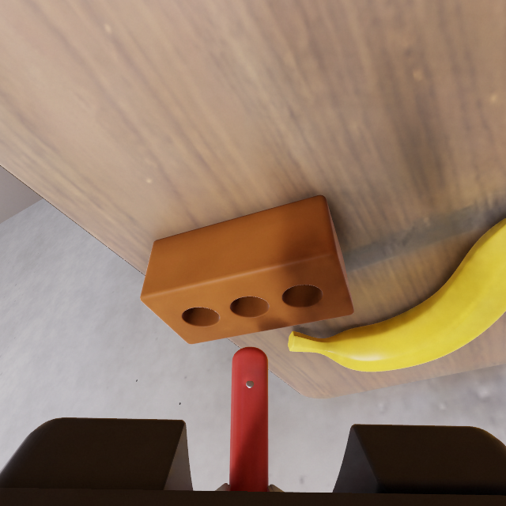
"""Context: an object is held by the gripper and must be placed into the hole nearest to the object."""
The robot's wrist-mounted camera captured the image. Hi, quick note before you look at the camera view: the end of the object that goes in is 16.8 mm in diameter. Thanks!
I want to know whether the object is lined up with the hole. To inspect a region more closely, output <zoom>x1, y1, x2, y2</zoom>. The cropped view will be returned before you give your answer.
<zoom>50, 190, 350, 490</zoom>
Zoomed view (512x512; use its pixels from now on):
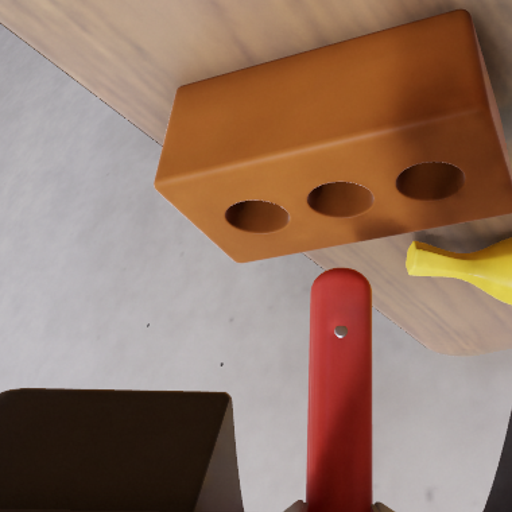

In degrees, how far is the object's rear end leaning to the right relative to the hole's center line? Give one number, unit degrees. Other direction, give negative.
-1

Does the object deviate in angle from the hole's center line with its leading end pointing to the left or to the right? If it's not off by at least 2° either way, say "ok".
ok

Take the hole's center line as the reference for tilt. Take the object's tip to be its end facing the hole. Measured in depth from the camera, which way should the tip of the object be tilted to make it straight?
Away from the camera

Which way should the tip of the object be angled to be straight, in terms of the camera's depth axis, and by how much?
Away from the camera, 3°
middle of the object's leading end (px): (341, 271)
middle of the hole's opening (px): (340, 200)
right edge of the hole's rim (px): (373, 200)
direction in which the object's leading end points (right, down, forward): [0.01, -0.79, 0.61]
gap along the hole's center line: 23.1 mm
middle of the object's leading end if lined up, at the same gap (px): (341, 271)
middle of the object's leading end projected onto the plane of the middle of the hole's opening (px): (340, 200)
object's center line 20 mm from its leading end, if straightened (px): (342, 344)
